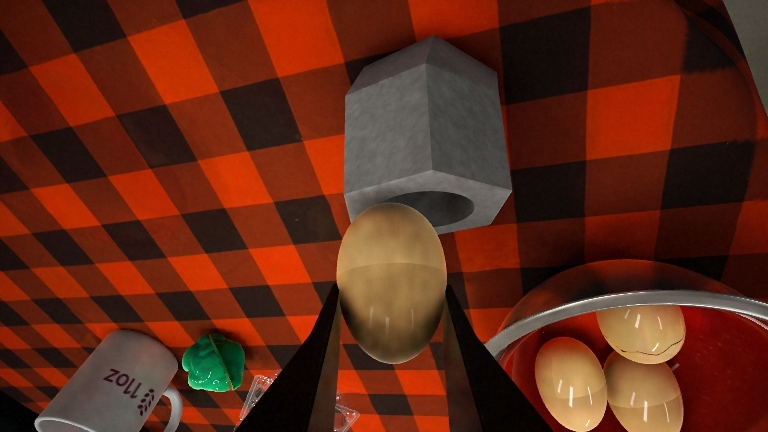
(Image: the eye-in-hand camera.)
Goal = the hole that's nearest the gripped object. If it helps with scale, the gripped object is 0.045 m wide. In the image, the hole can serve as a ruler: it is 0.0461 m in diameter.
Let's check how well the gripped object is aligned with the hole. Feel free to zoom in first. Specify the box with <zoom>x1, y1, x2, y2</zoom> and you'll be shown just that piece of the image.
<zoom>290, 130, 570, 410</zoom>
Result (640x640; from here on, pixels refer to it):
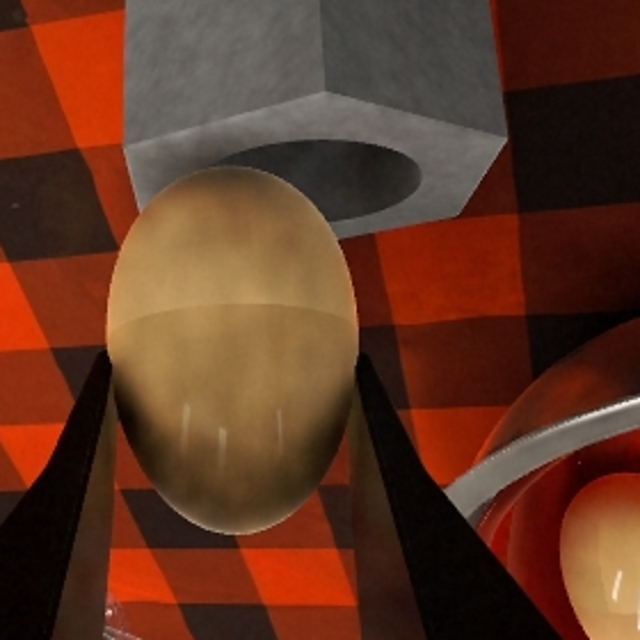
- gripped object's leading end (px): (226, 173)
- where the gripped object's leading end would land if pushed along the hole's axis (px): (226, 165)
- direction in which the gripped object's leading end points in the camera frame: [-0.03, -0.94, 0.35]
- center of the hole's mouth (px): (306, 186)
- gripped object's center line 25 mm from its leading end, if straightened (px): (229, 300)
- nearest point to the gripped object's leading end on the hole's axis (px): (307, 194)
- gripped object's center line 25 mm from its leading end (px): (231, 300)
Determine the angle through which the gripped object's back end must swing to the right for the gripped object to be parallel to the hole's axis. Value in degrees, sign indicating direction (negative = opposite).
-0.5
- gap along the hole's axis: 0.0016 m
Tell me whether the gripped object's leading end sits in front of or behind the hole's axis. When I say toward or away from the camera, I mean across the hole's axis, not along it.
in front
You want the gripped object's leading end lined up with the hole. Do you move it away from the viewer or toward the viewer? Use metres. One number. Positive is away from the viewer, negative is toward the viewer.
0.0128
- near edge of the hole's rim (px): (309, 139)
